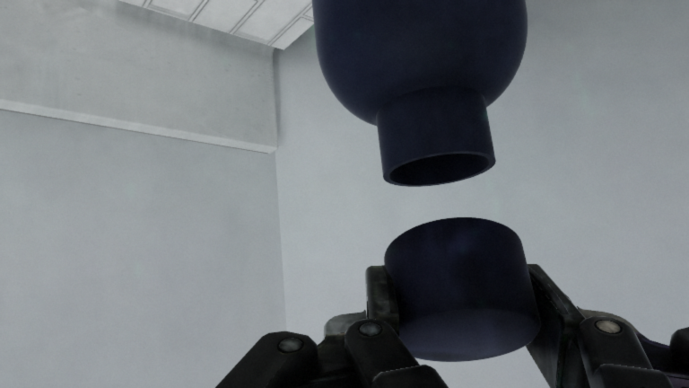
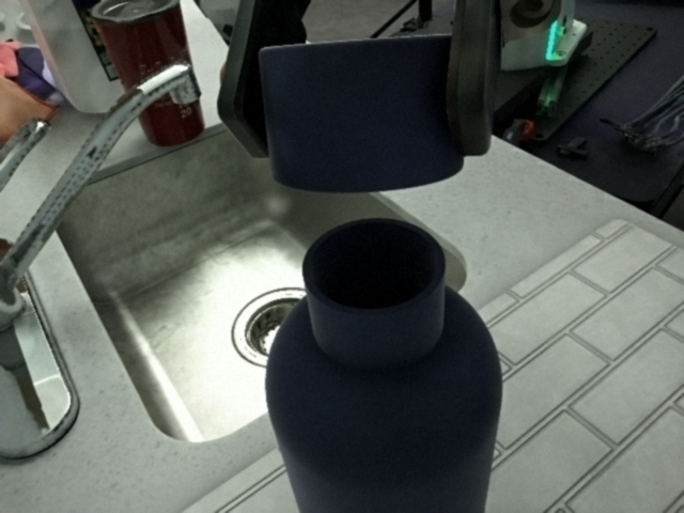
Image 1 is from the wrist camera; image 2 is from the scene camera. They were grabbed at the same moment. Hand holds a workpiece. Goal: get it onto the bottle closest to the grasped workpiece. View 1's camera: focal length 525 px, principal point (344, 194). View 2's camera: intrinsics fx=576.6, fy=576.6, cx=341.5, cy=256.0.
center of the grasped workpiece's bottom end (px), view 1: (451, 253)
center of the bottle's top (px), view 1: (438, 170)
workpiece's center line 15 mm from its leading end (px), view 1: (458, 297)
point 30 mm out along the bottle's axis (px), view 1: (452, 261)
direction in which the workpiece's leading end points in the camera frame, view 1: [-0.01, -0.80, 0.59]
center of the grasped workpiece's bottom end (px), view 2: (366, 171)
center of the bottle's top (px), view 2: (372, 262)
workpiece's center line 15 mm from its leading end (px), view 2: (363, 102)
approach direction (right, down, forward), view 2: [0.09, 0.74, 0.66]
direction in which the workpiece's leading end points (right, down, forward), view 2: [0.07, 0.94, 0.33]
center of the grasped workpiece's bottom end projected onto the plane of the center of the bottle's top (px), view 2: (373, 261)
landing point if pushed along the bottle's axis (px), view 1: (439, 170)

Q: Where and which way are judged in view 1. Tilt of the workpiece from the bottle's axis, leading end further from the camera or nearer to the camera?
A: further

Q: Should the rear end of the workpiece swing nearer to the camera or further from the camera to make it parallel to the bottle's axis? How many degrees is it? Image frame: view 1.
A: 22.1° further
